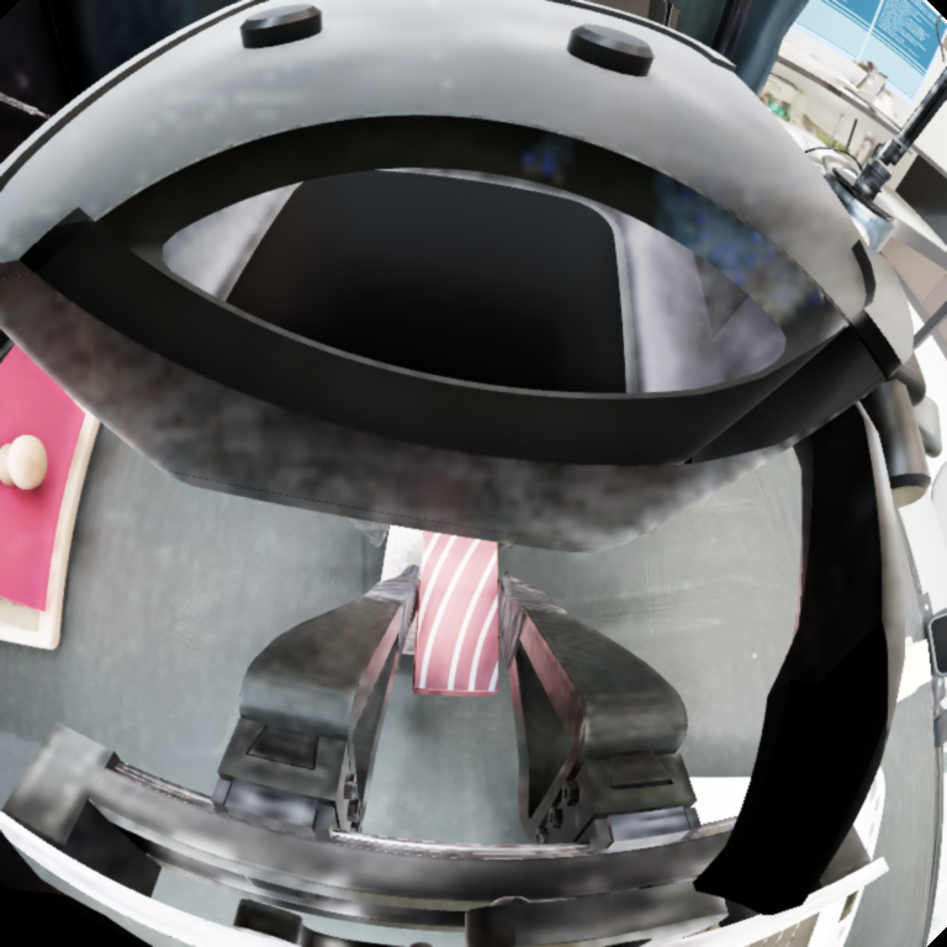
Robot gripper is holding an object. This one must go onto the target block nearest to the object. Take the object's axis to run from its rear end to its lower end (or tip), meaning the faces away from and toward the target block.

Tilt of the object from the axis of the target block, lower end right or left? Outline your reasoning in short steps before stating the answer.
Lower end at [456, 585]
10 mm back along its center line: [460, 572]
If it were straight, that would be at [458, 579]
The difference has a component of 2.1 px right
At about 3.16 px/mm, that's 2.1 / 3.16 = 0.7 mm
Its rear end leans asin(0.7 / 10) = 4° that way, so its lower end points left
Final answer: Left

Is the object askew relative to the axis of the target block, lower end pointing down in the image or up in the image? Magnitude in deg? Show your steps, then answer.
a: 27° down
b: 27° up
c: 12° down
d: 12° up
Lower end at [456, 585]
10 mm back along its center line: [460, 572]
If it were straight, that would be at [458, 579]
The difference has a component of 6.4 px up in the image
At about 3.05 px/mm, that's 6.4 / 3.05 = 2.1 mm
Its rear end leans asin(2.1 / 10) = 12° that way, so its lower end points down in the image
Final answer: c

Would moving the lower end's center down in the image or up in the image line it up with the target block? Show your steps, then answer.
Lower end at [456, 585], target block at [432, 560]
Gap along the axis ≈ 13.2 mm
Pushed straight on, it lands at [454, 593]
Its miss has a component of 32.4 px down in the image
Scale that way ≈ 2.63 px/mm
Offset = 32.4 / 2.63 = 12.3 mm
Final answer: Up

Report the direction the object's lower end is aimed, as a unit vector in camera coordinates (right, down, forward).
[-0.16, 0.62, 0.77]

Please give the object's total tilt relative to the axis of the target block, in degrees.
13
